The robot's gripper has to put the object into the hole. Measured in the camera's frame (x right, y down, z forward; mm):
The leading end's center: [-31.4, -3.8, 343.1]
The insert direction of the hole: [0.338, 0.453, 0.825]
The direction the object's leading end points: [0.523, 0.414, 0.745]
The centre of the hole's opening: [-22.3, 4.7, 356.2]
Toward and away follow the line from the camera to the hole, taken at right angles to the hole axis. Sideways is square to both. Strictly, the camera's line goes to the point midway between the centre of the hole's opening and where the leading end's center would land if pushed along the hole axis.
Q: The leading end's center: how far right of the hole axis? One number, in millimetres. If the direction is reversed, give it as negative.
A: -1.9

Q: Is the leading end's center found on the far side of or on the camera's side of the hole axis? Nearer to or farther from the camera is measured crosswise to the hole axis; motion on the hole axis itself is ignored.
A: Far side

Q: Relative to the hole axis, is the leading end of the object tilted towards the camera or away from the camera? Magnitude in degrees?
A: Towards, 7 degrees

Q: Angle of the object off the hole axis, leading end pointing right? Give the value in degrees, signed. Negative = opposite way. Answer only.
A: +9
